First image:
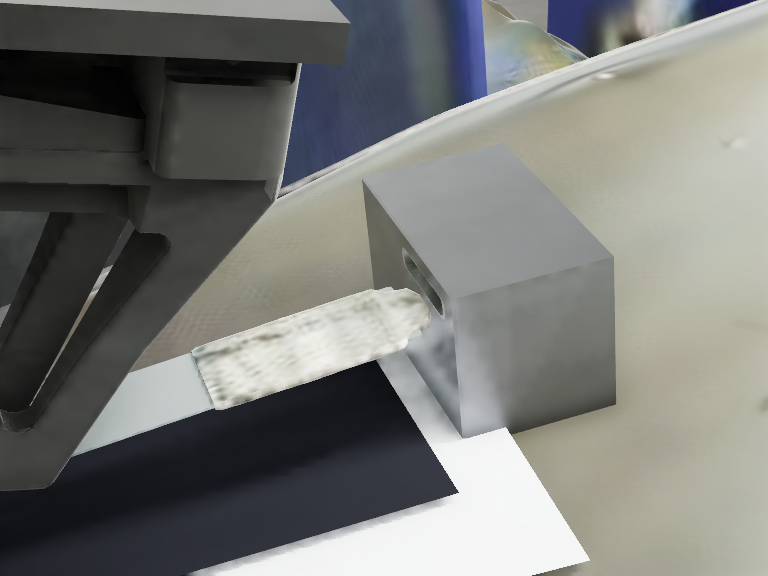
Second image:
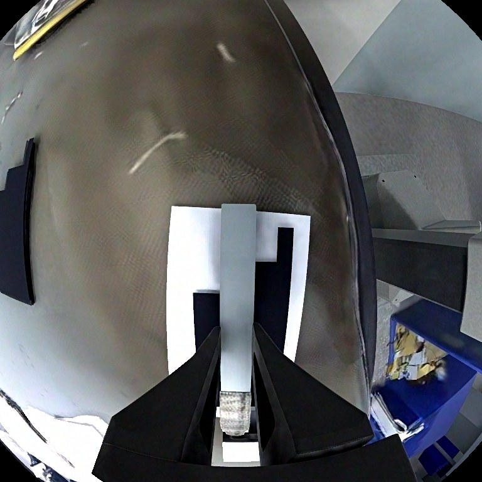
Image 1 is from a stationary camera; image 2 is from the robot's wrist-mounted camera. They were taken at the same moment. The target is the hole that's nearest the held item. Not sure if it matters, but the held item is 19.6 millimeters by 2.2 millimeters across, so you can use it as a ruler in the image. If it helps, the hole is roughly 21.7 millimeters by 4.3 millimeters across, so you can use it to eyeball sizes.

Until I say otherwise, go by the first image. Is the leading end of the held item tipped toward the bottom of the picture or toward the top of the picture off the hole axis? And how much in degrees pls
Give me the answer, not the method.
up, 4 degrees
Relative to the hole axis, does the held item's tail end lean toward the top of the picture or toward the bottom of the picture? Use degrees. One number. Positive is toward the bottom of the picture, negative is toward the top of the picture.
4
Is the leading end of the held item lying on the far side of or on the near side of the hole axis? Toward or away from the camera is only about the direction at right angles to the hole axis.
near side
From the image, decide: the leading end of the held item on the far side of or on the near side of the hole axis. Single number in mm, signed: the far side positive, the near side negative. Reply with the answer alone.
-7.0
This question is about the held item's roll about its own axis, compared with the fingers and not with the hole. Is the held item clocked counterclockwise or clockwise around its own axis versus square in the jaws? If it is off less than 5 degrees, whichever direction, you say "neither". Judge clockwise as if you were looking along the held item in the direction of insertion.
neither
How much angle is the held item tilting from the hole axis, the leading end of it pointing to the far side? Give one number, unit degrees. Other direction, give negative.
-2
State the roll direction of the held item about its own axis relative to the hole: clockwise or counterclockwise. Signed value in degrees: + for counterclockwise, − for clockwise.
-3
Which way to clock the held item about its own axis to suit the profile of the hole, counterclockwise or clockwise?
counterclockwise
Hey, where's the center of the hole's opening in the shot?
(422, 282)
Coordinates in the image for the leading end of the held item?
(424, 305)
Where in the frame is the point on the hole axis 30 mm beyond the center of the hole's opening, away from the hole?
(274, 321)
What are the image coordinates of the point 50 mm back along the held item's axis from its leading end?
(170, 391)
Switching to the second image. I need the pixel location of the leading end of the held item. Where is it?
(234, 434)
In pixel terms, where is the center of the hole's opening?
(246, 436)
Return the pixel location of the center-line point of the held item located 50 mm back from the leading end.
(235, 383)
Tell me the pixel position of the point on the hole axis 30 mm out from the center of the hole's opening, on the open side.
(248, 411)
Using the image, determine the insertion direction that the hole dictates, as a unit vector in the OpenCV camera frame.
[-0.03, 1.00, 0.07]
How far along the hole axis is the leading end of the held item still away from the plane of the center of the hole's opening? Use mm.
2.6 mm
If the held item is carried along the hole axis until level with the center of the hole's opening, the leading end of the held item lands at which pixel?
(234, 436)
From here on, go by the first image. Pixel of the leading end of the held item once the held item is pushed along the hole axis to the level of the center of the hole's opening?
(437, 302)
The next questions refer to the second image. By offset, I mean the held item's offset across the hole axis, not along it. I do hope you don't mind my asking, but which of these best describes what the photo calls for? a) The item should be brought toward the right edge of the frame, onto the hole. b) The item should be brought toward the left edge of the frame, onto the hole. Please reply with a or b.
a
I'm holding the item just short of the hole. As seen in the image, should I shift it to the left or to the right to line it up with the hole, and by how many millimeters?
To the right, 8.2 mm
